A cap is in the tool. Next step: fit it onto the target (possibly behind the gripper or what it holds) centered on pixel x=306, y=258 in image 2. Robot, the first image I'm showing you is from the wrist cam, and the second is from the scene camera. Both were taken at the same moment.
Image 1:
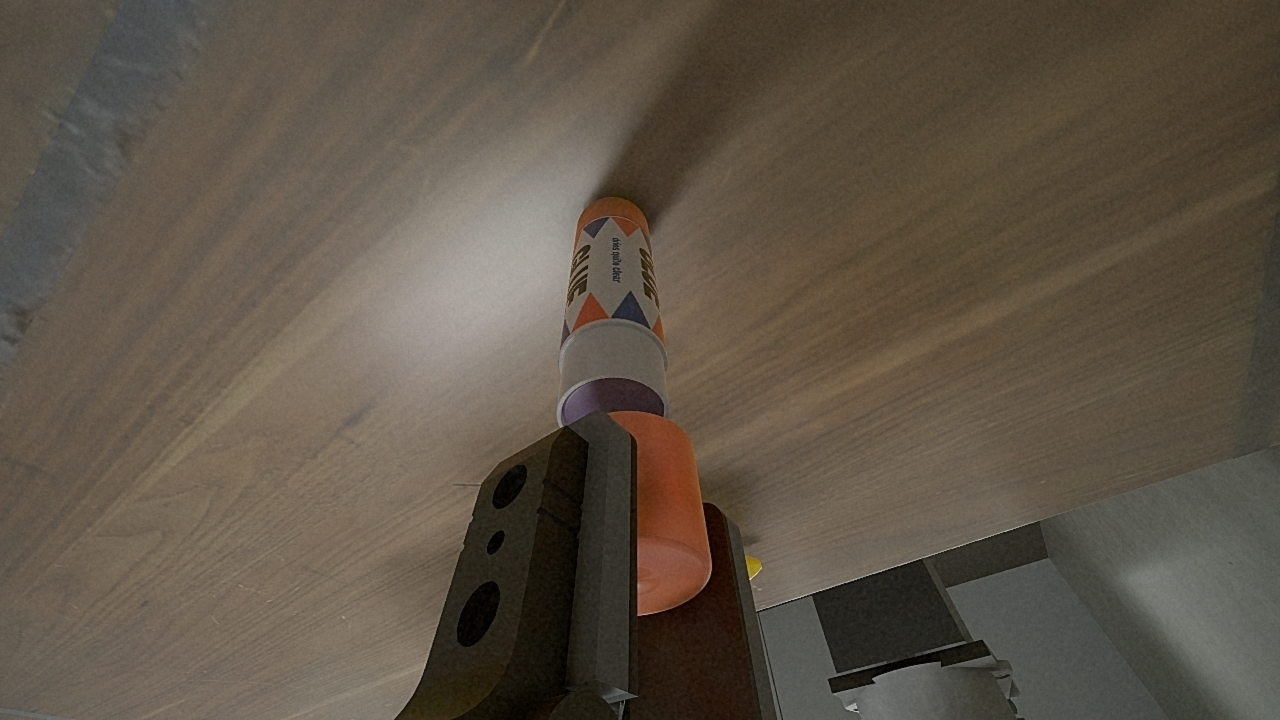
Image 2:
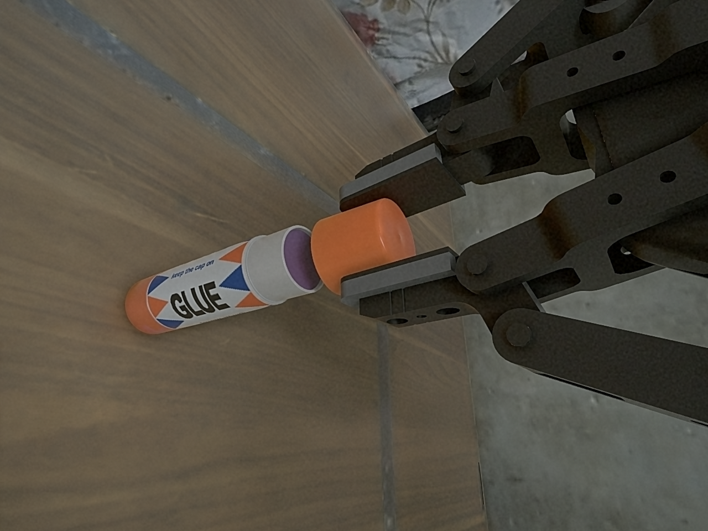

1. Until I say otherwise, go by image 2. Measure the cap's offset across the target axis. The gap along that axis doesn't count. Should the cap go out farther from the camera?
No

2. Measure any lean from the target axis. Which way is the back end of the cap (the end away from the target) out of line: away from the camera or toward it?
Away from the camera

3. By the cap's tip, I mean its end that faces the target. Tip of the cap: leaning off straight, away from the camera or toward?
Toward

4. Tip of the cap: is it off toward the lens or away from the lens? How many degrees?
Toward the lens, 2°

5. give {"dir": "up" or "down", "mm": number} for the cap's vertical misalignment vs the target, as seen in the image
{"dir": "down", "mm": 2.4}
